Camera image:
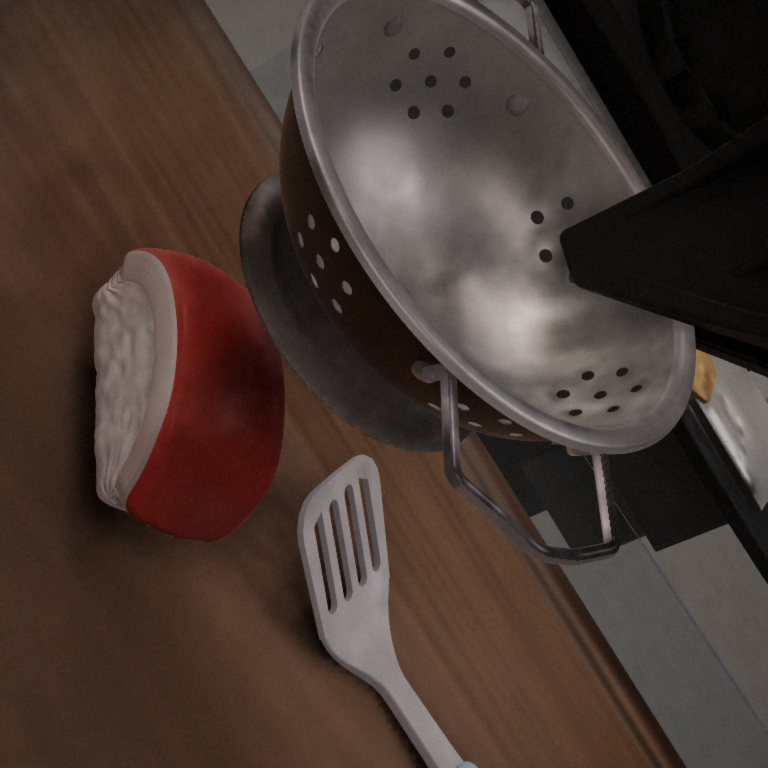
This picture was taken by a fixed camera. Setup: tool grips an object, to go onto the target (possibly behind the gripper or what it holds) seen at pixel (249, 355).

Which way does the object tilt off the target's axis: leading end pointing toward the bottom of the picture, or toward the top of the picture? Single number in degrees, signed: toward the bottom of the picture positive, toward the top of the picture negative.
7

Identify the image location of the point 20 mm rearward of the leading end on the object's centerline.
[439, 254]

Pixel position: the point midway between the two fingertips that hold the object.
[574, 272]

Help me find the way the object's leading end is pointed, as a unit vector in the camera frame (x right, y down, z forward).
[-0.67, 0.48, 0.56]

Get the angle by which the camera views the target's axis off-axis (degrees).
52

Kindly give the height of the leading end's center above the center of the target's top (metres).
0.0290

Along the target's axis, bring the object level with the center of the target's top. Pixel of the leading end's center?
[256, 367]

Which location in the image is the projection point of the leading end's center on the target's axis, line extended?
[358, 296]

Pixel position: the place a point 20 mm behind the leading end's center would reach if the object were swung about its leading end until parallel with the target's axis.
[446, 266]
